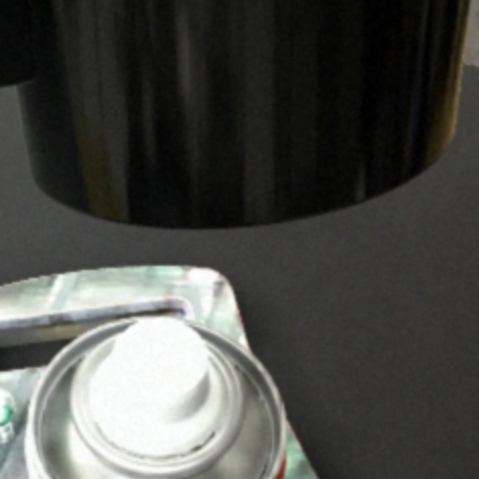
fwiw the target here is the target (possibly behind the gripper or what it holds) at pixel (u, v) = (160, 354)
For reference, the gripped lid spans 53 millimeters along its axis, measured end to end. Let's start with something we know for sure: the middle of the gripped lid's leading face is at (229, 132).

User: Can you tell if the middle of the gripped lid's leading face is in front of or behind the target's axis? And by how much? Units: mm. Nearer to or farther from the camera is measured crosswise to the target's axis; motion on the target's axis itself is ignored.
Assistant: Behind, 5.8 mm
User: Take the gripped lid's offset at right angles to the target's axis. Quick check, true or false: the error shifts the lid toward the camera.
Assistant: False
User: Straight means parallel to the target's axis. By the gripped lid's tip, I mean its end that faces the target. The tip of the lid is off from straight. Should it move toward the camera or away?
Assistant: away
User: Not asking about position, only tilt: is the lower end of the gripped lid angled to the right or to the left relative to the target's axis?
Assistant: Right
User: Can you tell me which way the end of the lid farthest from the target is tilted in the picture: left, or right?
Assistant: Left
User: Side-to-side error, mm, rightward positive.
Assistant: 6.4 mm
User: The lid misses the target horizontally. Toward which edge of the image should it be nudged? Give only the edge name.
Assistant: left
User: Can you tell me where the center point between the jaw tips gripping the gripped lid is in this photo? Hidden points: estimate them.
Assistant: (219, 18)
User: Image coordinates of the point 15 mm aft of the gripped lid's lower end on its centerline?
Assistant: (225, 10)
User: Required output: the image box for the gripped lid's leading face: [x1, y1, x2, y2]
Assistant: [29, 61, 454, 231]
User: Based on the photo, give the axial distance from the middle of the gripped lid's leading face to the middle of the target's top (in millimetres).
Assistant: 44.6 mm
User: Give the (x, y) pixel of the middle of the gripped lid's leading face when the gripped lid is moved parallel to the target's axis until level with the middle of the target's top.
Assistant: (200, 330)
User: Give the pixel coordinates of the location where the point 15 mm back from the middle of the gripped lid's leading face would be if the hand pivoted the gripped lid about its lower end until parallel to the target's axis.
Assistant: (244, 30)
